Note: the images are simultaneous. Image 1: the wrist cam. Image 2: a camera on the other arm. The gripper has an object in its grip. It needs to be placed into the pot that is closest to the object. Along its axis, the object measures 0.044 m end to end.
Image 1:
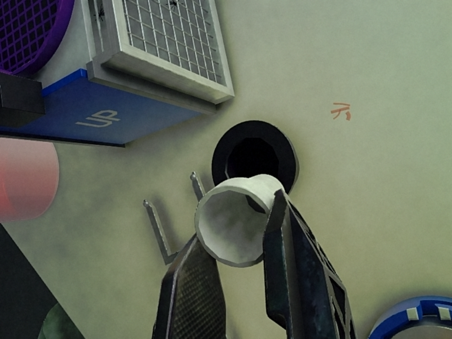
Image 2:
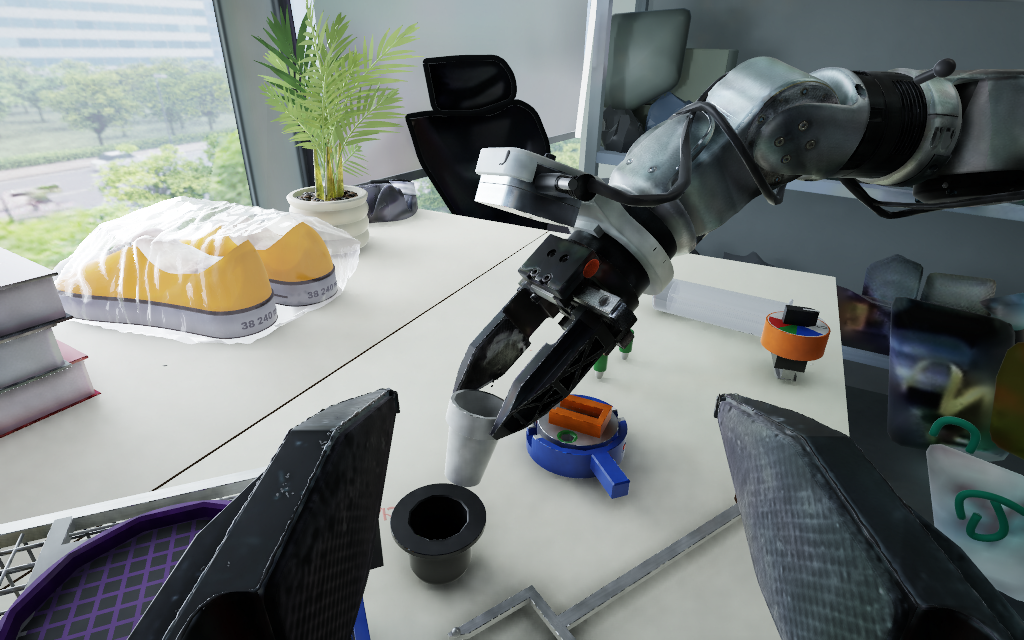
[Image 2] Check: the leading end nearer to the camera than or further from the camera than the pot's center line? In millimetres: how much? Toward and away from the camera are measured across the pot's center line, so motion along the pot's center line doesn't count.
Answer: further, 14.3 mm
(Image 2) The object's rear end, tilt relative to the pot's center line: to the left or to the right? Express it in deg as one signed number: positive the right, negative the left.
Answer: 14
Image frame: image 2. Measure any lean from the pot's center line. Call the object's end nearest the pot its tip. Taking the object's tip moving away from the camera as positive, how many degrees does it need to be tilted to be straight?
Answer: 8°
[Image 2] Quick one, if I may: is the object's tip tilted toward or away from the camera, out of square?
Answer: Toward
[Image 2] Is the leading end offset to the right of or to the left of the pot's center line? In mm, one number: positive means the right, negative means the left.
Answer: 13.5
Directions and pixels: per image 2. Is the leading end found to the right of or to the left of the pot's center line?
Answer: right
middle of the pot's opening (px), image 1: (250, 166)
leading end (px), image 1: (264, 194)
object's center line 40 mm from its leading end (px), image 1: (237, 223)
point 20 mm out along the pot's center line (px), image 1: (232, 165)
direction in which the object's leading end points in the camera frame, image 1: [0.36, -0.22, 0.90]
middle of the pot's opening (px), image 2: (438, 516)
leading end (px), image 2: (462, 476)
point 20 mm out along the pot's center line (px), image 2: (437, 487)
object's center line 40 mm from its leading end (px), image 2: (479, 410)
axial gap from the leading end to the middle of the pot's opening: 13.2 mm
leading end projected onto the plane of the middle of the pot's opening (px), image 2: (463, 494)
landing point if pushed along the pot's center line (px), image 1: (275, 193)
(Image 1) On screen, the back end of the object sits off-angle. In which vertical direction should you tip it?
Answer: Up
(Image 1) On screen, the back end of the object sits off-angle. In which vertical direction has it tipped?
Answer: Down
